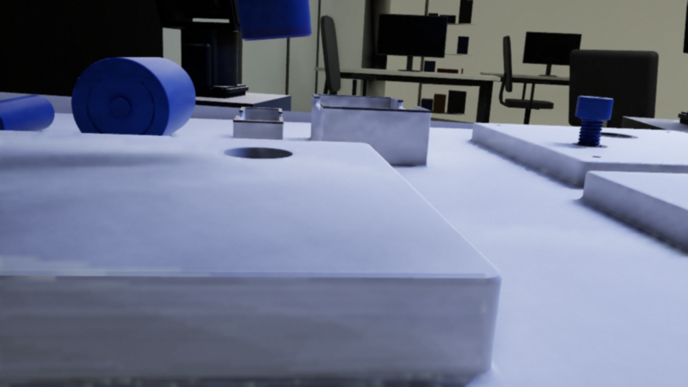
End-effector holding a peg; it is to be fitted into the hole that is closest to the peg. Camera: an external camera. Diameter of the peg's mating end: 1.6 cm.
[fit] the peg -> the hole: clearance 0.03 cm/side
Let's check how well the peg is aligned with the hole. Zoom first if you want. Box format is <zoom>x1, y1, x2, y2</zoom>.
<zoom>130, 0, 390, 260</zoom>
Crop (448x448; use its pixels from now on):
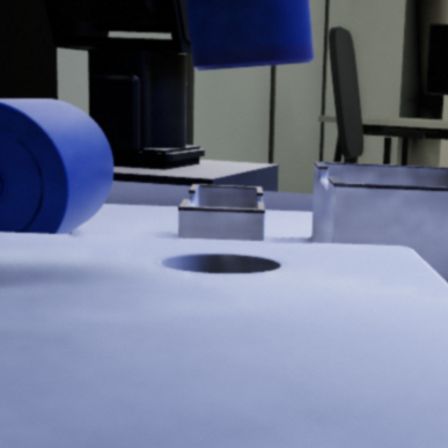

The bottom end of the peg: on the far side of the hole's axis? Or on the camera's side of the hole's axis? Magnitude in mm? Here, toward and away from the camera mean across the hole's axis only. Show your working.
Lower end at (254, 66), hole at (220, 262)
Gap along the axis ≈ 27.2 mm
Pushed straight in, it lands at (249, 268)
Its miss has a component of 4.5 px towards the camera
Scale that way ≈ 1.19 px/mm
Offset = 4.5 / 1.19 = 3.8 mm
So: camera's side, 3.8 mm

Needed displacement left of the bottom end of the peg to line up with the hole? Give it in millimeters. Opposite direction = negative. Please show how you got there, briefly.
Lower end at (254, 66), hole at (220, 262)
Gap along the axis ≈ 27.2 mm
Pushed straight in, it lands at (249, 268)
Its miss has a component of 28.8 px right
Scale that way ≈ 7.15 px/mm
Offset = 28.8 / 7.15 = 4.0 mm
So: 4.0

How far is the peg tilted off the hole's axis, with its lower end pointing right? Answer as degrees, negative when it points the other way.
7

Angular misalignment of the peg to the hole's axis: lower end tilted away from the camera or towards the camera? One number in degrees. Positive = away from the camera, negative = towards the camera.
1
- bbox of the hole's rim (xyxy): [161, 253, 279, 273]
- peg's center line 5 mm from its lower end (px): (250, 27)
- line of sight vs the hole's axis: 80°
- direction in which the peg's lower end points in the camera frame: [0.07, 0.96, 0.26]
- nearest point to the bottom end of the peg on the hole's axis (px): (224, 65)
